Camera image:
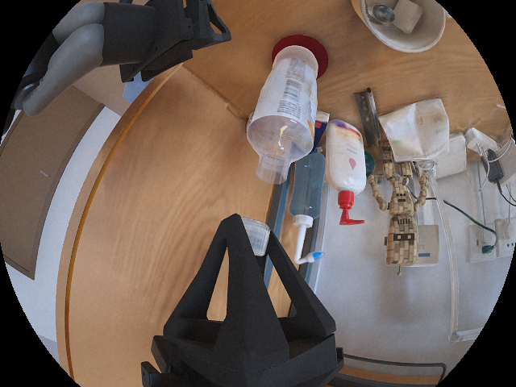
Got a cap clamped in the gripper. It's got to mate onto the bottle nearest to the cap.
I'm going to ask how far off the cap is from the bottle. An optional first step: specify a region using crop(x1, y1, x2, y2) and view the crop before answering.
crop(190, 140, 320, 270)
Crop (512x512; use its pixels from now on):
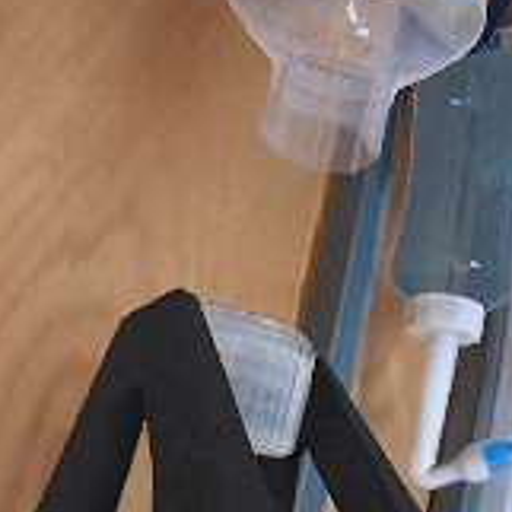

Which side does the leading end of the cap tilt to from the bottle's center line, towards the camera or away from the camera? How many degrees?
0.5° away

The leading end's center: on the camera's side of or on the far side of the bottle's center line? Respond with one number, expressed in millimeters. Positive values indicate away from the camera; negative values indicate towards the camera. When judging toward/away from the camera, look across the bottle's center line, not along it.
-6.2
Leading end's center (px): (231, 325)
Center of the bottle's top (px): (318, 144)
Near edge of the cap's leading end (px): (233, 305)
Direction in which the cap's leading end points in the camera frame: [0.22, -0.90, 0.38]
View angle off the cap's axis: 77.4°
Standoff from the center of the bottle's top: 39.8 mm
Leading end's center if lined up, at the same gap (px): (270, 343)
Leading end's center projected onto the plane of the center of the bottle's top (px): (285, 120)
